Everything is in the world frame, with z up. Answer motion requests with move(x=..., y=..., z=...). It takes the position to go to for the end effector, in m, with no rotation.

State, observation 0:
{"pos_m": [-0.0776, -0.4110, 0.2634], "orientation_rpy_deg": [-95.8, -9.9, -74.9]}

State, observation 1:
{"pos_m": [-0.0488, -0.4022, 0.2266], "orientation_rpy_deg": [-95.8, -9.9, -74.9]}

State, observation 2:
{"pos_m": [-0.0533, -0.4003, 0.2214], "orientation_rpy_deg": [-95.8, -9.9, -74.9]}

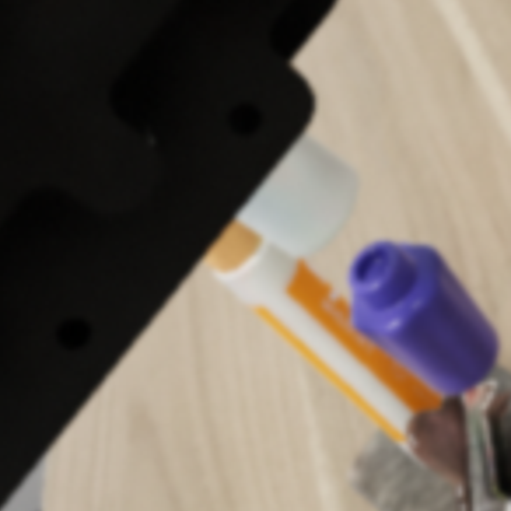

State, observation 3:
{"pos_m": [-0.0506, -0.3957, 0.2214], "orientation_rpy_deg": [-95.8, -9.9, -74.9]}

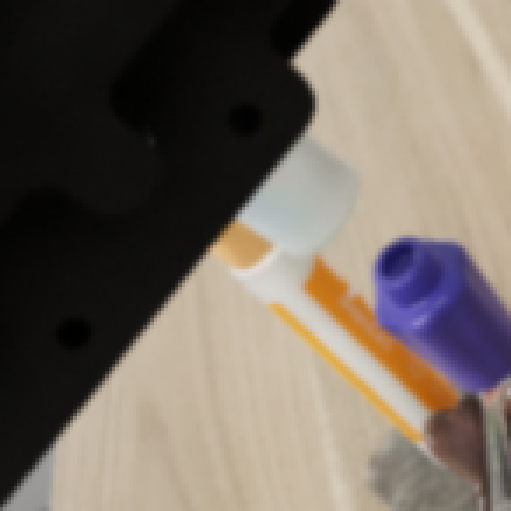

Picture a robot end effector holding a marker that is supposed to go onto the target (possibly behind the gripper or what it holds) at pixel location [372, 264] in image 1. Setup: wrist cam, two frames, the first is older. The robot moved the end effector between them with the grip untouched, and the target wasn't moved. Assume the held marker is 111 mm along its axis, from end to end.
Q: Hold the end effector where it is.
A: move(x=-0.0506, y=-0.3957, z=0.2214)
